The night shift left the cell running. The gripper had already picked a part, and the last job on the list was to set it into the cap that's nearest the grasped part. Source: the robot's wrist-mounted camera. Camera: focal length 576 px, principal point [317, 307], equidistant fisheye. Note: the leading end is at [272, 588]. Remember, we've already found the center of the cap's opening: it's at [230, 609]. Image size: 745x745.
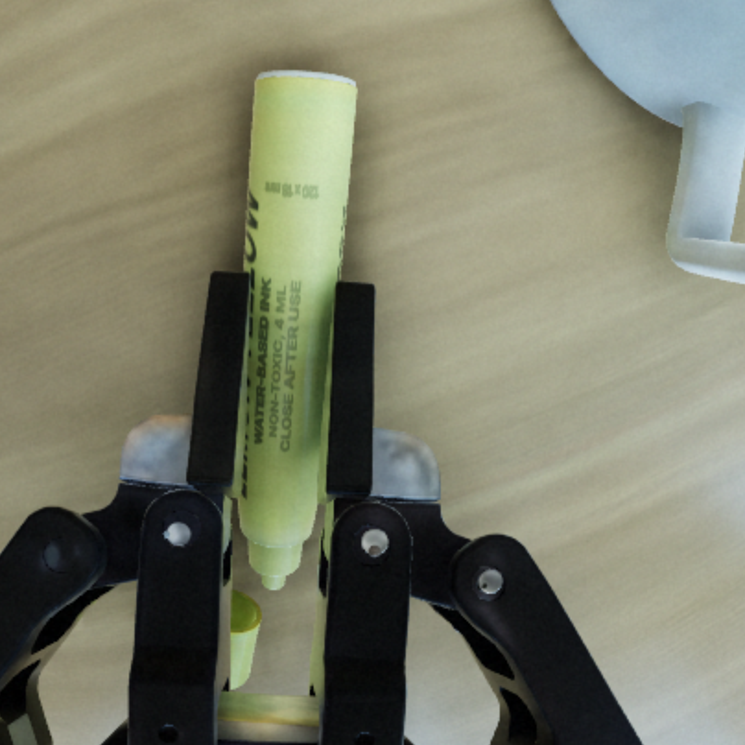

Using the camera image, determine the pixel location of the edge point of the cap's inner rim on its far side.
[235, 593]
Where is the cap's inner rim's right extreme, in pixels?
[256, 617]
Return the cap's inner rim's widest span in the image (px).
53 px
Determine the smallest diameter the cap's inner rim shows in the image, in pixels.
35 px
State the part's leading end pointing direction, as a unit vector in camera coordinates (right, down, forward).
[-0.08, 0.97, 0.25]
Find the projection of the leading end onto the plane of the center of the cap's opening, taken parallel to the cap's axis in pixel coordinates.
[265, 612]
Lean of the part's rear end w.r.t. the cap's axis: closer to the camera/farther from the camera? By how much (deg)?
closer, 3°
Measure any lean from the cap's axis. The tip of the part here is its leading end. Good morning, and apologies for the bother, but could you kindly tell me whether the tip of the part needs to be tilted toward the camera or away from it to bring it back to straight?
Toward
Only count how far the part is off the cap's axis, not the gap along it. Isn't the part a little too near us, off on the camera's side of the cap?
No
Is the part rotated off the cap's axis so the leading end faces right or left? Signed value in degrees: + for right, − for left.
11
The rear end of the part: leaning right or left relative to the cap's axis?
left
